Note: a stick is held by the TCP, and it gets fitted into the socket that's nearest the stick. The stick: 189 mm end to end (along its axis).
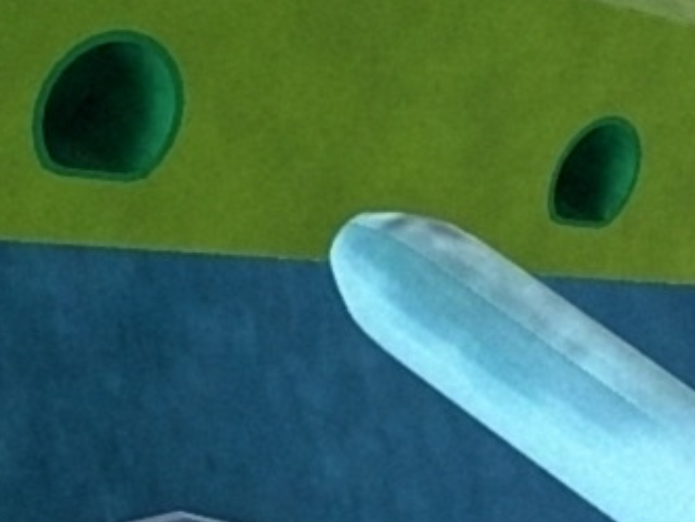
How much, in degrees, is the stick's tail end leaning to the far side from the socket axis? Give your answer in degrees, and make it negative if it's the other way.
+10

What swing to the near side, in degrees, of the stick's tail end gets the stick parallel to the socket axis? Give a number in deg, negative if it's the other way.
+10

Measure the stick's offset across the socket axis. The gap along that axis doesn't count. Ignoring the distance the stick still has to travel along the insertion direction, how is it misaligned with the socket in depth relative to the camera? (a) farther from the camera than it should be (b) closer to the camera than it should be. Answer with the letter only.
a

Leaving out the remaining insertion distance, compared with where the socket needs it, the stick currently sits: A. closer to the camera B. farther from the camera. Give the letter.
B

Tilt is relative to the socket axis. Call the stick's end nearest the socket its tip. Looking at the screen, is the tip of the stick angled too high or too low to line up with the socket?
Too high

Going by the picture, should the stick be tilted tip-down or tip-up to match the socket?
tip-down
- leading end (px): (355, 242)
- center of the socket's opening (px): (110, 115)
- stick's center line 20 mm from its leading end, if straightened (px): (502, 336)
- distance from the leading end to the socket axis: 4.8 mm
